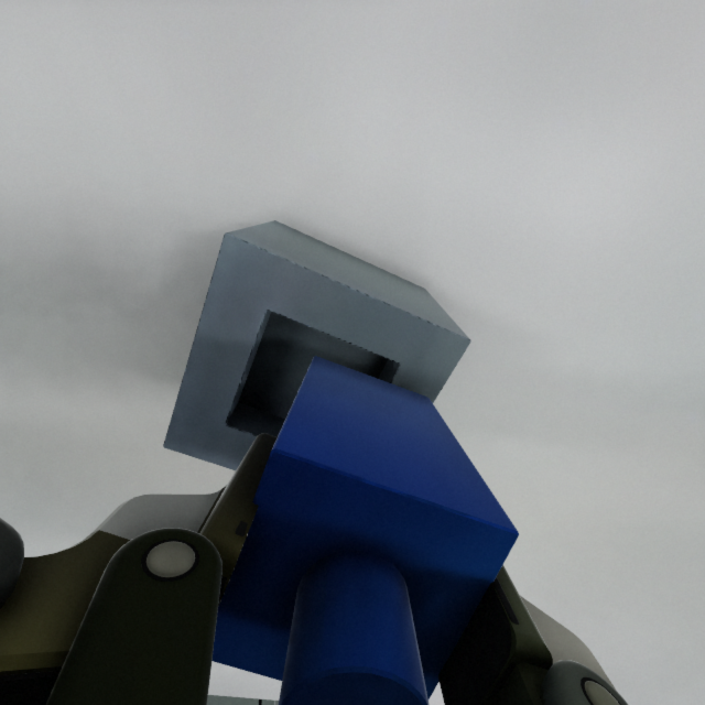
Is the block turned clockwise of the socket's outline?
No.
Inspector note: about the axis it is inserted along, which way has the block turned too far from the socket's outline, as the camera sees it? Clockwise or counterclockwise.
counterclockwise
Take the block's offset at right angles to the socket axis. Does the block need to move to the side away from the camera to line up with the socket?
No
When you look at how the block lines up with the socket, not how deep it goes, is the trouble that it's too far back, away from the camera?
Yes
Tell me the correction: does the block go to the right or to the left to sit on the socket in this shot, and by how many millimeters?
To the left, 16 millimeters
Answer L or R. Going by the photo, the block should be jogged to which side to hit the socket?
L
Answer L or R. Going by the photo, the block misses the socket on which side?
R
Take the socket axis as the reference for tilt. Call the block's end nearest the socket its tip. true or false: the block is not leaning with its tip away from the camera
false
